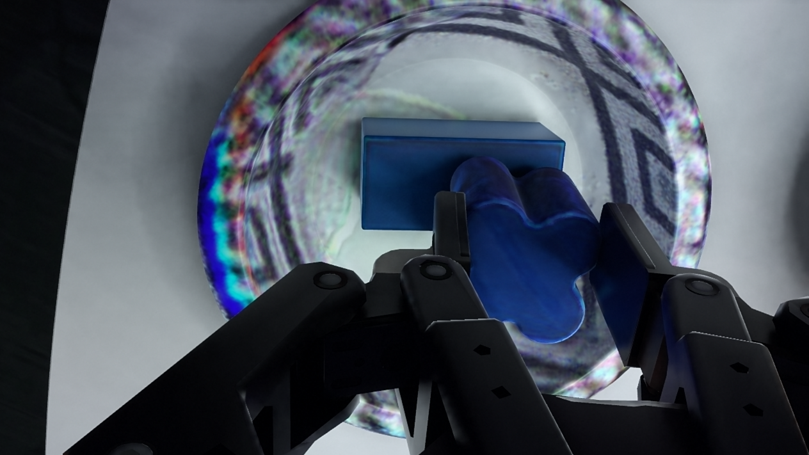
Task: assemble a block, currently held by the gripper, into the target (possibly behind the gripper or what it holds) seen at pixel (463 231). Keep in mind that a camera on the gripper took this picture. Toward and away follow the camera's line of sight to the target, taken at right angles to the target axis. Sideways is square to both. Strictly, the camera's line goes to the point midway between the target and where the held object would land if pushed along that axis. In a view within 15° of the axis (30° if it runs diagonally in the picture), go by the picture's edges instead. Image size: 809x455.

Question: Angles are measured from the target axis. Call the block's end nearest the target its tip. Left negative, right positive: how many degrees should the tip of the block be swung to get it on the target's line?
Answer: -6.2°
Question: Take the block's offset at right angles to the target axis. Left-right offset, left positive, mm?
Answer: -12 mm
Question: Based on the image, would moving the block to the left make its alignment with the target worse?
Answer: No
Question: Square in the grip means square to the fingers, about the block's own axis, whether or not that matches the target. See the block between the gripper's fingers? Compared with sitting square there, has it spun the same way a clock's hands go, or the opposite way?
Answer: It has spun the same way as a clock's hands, by 5.5°.
